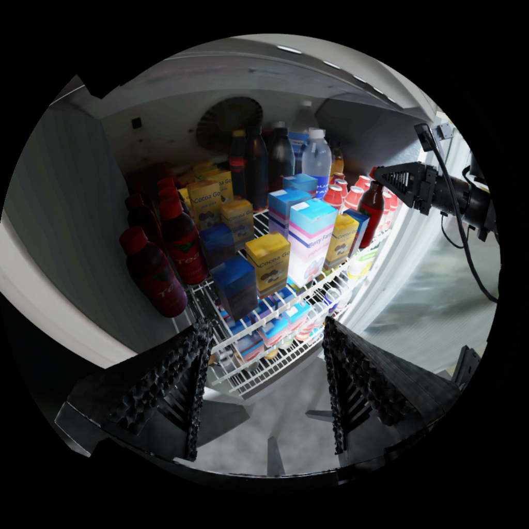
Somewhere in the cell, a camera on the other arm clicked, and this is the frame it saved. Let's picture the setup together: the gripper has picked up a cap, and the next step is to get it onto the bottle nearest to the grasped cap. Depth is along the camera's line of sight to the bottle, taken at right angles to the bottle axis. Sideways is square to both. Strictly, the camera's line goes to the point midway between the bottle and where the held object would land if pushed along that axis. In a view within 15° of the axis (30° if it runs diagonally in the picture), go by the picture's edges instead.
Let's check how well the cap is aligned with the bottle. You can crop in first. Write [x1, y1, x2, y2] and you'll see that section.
[320, 120, 420, 220]
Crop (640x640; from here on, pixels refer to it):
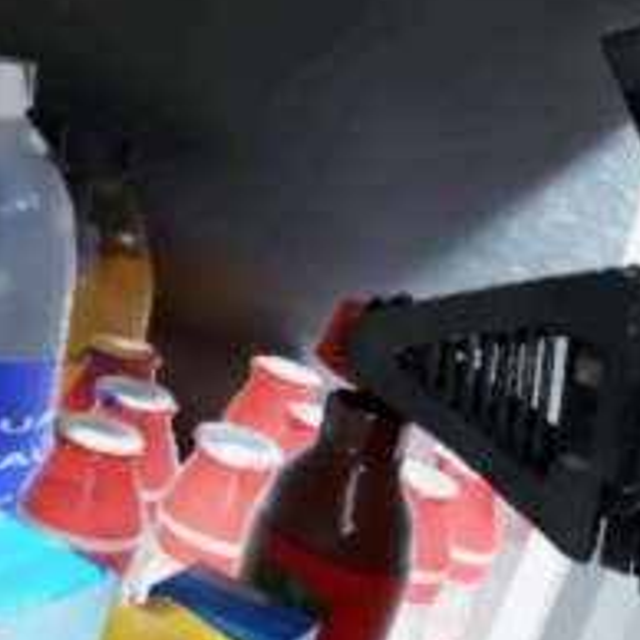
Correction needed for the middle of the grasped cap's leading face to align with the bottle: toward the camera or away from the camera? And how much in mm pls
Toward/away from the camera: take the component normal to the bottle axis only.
Can't tell exactly from this view: somewhere between 8.0 mm toward and 7.0 mm away. I'd look again from closer, or from another side.
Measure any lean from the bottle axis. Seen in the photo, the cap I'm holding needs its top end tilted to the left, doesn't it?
Yes
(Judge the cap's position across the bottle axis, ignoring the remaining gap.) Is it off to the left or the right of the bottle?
left
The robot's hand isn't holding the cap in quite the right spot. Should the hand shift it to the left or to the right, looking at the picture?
It should shift it to the right.
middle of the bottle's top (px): (370, 405)
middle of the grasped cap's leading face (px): (364, 376)
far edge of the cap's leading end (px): (368, 362)
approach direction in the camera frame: [0.02, 0.69, 0.72]
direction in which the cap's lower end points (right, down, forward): [-0.11, 0.59, 0.80]
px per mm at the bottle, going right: 3.7
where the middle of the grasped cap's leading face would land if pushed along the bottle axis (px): (357, 403)
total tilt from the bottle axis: 10°
